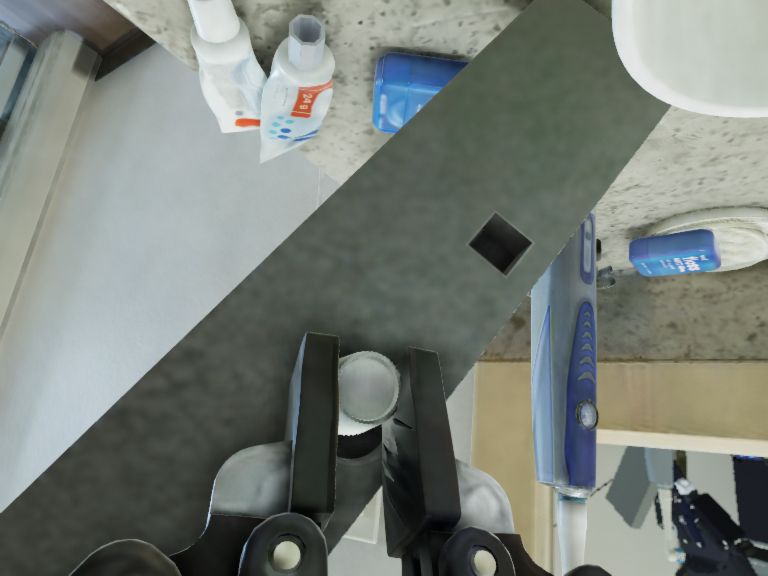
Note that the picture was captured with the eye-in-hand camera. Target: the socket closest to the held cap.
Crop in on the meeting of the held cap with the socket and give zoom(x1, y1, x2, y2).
zoom(240, 300, 440, 500)
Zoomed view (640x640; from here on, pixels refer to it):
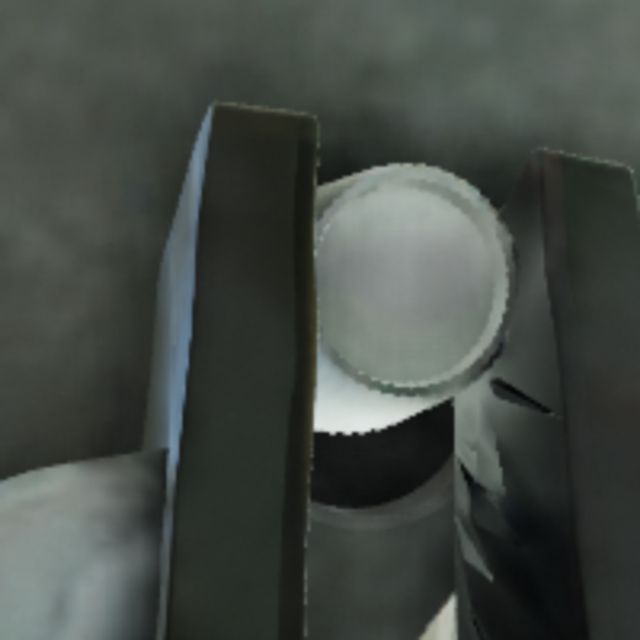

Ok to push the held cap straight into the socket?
Not yet. Tilt the held cap's tail end 7° left, pivoting on its leading end. Shift the held cap 2 mm right and 5 mm down in the image. Then guide it straight in.

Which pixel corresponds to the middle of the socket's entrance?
(371,380)

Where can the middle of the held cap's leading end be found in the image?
(348,306)

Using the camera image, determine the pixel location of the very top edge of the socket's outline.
(373,250)

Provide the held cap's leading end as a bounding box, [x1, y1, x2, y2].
[225, 183, 466, 434]

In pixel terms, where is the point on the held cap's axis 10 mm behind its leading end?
(377,296)

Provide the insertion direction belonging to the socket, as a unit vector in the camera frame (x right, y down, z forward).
[-0.15, 0.29, 0.95]

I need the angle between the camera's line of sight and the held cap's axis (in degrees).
13

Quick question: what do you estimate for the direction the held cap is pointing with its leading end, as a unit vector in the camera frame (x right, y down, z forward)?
[-0.28, 0.27, 0.92]

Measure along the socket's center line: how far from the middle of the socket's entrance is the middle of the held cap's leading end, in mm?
Can't tell exactly when looking along the axis: about 0 to 4 mm. A side view would help.

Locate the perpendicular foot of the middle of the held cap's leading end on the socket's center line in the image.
(372,379)

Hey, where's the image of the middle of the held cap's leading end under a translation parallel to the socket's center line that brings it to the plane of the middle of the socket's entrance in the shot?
(347,307)

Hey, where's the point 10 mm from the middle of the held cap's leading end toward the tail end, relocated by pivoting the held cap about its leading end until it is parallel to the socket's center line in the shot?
(360,295)

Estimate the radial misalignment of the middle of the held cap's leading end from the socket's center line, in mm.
6
